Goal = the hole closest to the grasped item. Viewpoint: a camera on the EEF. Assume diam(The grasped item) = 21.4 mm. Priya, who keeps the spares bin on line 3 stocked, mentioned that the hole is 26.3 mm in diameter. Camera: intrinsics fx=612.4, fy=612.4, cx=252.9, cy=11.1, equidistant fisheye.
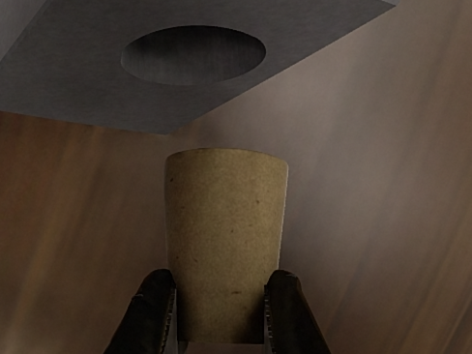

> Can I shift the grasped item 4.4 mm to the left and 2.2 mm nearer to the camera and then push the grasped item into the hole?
Not yet. Swing the grasped item's rear end 7° to the right, pivoting on its leading end. Then make that move, and guide it straight in.
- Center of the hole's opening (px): (193, 58)
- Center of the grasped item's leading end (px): (225, 165)
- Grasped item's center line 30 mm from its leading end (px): (220, 340)
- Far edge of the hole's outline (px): (196, 84)
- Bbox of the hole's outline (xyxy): [120, 25, 265, 85]
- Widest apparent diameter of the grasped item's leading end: 124 px
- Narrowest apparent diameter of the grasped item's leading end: 33 px
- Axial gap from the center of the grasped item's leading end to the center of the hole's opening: 19.5 mm
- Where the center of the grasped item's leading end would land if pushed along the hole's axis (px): (217, 61)
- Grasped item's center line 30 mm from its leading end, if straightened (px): (241, 339)
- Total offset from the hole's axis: 4.9 mm
